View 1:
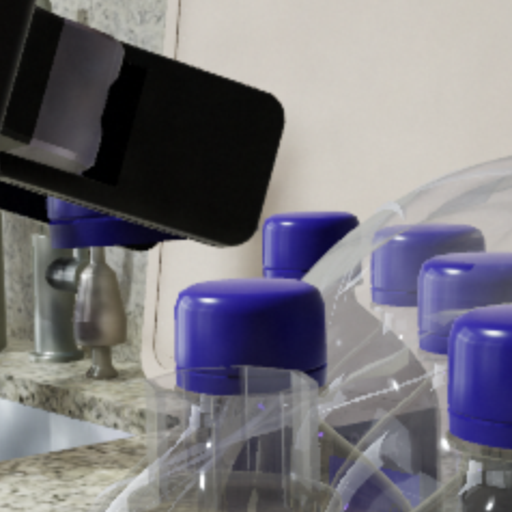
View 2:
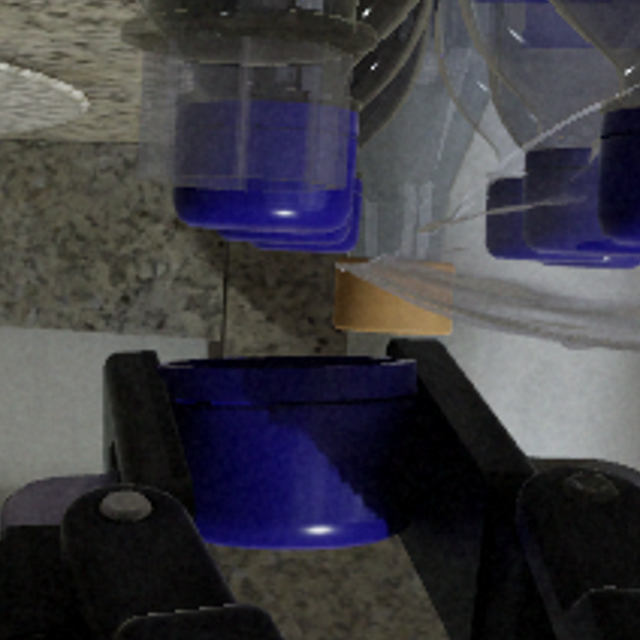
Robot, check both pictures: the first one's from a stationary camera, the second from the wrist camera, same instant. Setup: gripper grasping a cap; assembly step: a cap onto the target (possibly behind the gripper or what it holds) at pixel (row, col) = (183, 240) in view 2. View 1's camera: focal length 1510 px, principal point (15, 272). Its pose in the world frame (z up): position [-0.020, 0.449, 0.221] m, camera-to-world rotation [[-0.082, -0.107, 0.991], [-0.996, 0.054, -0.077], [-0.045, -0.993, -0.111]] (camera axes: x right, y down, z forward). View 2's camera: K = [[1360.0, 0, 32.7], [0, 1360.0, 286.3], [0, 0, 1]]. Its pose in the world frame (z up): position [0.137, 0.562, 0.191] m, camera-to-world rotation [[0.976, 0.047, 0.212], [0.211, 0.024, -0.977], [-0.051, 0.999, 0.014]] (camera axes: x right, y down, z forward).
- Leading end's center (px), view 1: (154, 238)
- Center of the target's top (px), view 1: (229, 380)
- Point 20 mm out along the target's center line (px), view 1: (225, 245)
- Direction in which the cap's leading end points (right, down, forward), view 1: [0.09, 0.99, 0.05]
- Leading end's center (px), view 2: (281, 361)
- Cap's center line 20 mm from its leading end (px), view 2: (286, 531)
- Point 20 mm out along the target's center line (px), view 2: (231, 343)
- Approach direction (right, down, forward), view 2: [0.05, -1.00, -0.01]
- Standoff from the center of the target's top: 21 mm
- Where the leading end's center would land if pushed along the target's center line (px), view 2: (291, 181)
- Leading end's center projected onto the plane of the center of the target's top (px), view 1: (159, 381)
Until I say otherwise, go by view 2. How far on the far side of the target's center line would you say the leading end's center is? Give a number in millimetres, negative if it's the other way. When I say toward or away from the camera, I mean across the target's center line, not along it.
-8
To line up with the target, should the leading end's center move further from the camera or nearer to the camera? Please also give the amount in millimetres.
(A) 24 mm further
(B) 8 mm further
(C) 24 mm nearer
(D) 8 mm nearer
B
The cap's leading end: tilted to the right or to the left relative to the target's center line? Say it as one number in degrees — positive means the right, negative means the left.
-4
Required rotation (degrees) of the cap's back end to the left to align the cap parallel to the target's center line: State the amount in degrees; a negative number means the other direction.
4
